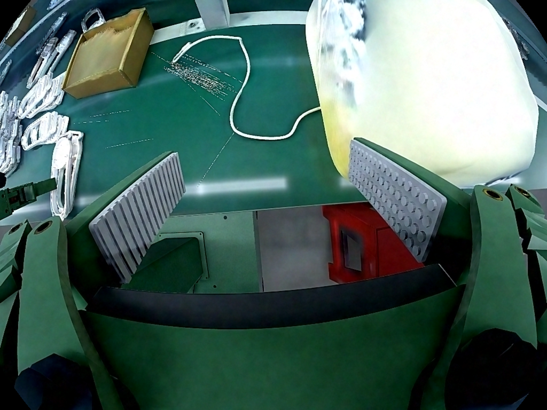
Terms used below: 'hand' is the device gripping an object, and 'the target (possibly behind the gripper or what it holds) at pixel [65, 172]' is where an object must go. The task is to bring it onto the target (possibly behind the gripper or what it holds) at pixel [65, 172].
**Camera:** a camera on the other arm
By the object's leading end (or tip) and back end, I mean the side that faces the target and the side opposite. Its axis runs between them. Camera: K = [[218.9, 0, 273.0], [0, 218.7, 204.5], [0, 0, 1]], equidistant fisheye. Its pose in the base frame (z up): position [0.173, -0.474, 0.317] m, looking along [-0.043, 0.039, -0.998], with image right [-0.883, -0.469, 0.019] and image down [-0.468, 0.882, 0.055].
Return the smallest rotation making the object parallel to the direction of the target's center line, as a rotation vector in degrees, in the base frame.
[-3, -2, 0]

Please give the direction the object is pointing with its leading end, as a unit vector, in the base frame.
[-0.03, 0.06, -1.00]

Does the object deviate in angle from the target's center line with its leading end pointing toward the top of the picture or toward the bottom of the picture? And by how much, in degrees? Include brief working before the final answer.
Leading end at x=63, y=177
10 mm back along its center line: x=59, y=177
If it were straight, that would be at x=59, y=177
The difference has a component of 0.3 px toward the top of the picture
At about 0.52 px/mm, that's 0.3 / 0.52 = 0.6 mm
Its back end leans asin(0.6 / 10) = 3° that way, so its leading end points toward the bottom of the picture
Answer: 3° down
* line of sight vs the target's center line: 54°
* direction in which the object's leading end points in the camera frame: [-0.02, 0.01, 1.00]
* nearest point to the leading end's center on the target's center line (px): x=63, y=172
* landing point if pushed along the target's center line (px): x=65, y=177
